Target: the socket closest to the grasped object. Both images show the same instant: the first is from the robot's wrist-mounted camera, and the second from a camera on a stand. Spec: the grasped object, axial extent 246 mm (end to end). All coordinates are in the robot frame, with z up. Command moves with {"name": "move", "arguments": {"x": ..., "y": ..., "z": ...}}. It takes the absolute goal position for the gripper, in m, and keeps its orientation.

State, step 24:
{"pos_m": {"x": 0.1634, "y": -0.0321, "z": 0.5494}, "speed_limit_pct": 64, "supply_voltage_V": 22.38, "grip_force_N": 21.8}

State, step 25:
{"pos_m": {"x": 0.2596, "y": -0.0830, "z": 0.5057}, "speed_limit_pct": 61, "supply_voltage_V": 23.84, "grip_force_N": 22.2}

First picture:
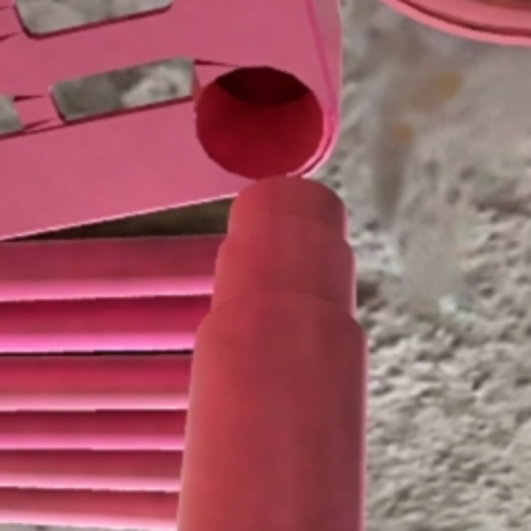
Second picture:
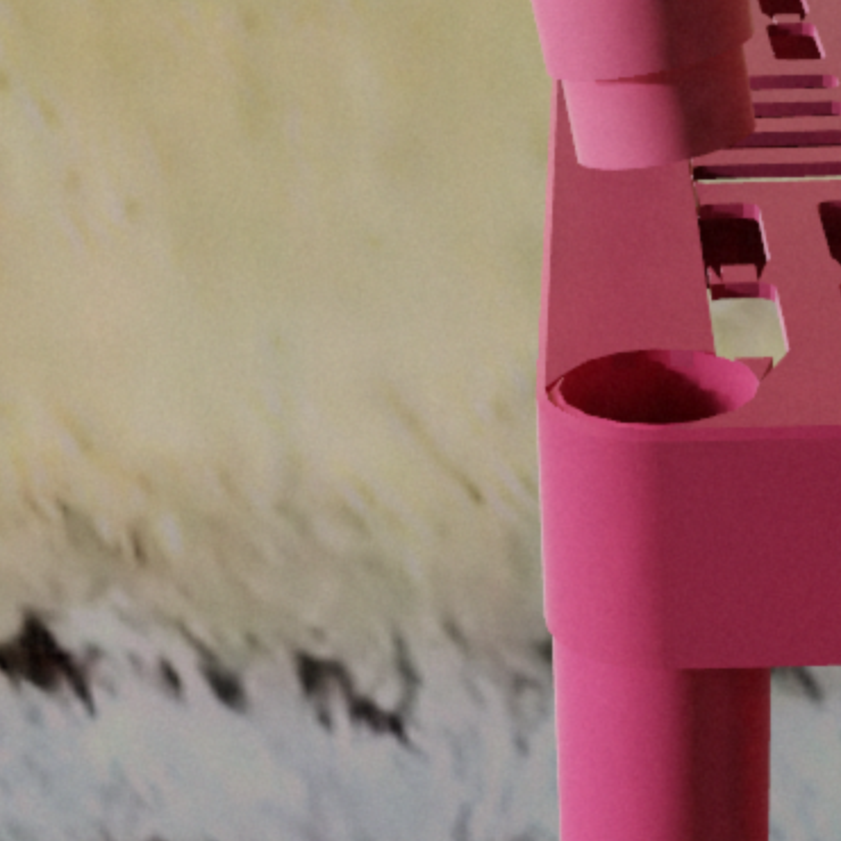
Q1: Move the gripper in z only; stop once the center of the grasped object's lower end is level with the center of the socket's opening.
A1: {"name": "move", "arguments": {"x": 0.2596, "y": -0.0830, "z": 0.4772}}
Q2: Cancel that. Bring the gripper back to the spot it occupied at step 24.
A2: {"name": "move", "arguments": {"x": 0.1634, "y": -0.0321, "z": 0.5494}}
